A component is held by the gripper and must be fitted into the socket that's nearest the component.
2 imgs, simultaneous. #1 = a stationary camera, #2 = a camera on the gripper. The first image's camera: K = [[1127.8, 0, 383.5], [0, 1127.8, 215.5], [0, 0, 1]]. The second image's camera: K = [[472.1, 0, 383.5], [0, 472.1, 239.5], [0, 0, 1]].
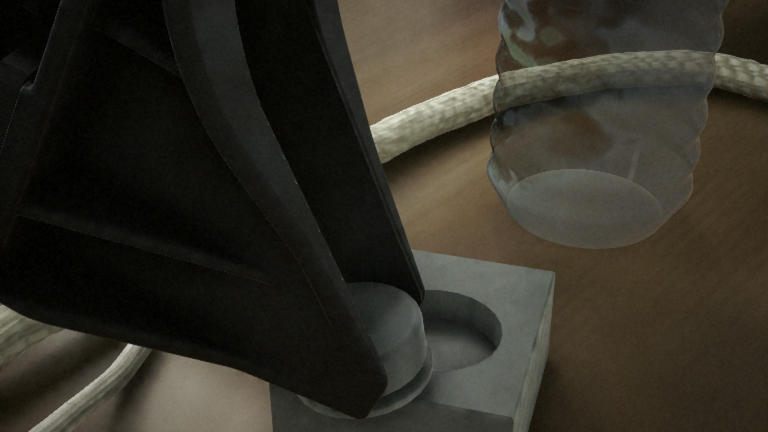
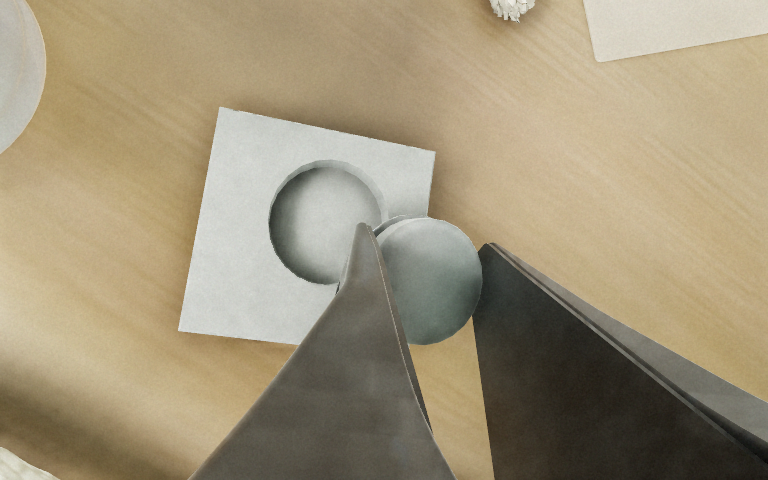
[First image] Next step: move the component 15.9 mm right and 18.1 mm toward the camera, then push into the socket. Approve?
No. That move goes the wrong way. Swing the component's rear end 7.9° right and 2.6° away from the camera, pivoting on its lower end. Shift the component 15.9 mm right and 18.1 mm away from the camera. Then push it straight in.
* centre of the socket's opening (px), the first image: (433, 328)
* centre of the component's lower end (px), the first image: (362, 370)
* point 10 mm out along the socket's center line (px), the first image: (434, 293)
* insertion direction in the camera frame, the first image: [0.01, 0.85, 0.53]
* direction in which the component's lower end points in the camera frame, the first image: [0.14, 0.81, 0.56]
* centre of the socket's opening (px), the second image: (330, 221)
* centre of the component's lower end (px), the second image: (409, 275)
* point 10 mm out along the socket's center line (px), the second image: (334, 217)
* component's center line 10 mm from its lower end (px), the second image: (423, 281)
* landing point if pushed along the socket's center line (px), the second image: (406, 275)
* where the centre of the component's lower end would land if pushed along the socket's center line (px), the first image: (362, 379)
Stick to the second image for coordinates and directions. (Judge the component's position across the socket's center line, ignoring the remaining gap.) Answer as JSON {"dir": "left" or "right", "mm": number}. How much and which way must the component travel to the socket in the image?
{"dir": "left", "mm": 20.0}
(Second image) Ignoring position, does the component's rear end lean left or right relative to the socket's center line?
right
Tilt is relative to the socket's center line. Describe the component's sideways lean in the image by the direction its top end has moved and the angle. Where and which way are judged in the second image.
Right, 3.5°
